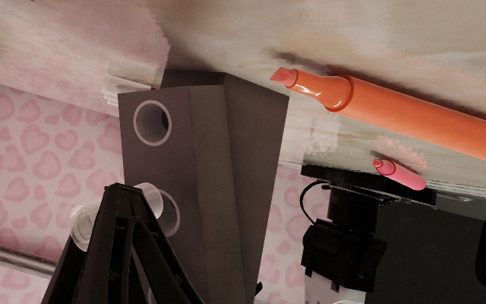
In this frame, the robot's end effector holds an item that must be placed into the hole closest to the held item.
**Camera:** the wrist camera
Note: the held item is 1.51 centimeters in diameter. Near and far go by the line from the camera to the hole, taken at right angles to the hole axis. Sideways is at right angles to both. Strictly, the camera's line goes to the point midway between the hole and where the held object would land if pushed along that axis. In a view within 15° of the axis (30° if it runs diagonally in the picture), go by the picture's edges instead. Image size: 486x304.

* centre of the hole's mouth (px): [159, 212]
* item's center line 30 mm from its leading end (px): [95, 221]
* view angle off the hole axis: 39 degrees
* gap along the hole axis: 6.0 mm
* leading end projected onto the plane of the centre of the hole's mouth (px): [156, 196]
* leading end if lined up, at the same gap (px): [151, 217]
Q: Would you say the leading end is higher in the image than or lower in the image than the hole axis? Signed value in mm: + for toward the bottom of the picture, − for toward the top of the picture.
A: -6.1
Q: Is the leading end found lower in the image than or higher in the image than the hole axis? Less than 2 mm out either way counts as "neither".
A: higher
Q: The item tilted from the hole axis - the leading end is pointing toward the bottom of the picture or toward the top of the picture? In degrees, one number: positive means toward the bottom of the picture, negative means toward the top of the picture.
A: 4
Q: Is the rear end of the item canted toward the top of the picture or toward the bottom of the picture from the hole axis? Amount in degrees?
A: up, 4 degrees
